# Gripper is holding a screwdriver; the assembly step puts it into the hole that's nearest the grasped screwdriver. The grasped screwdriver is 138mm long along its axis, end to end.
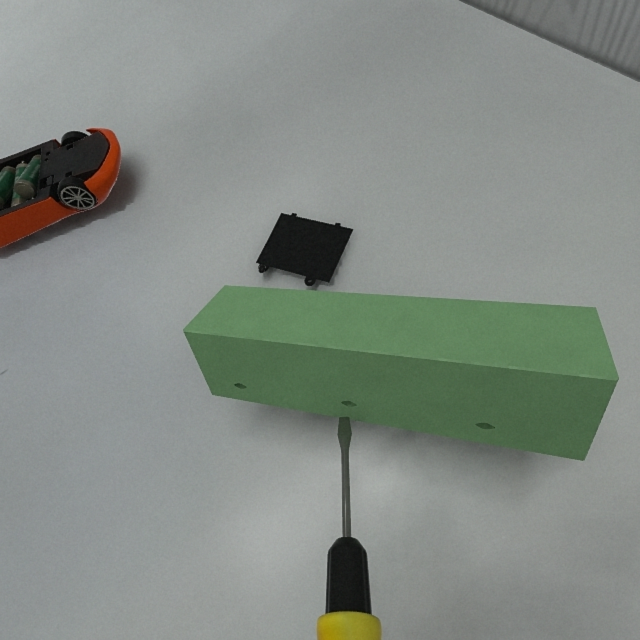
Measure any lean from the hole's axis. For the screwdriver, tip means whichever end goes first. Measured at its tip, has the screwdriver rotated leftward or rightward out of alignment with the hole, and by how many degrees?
Leftward, 17°
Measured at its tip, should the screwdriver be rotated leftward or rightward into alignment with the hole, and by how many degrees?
Rightward, 17°
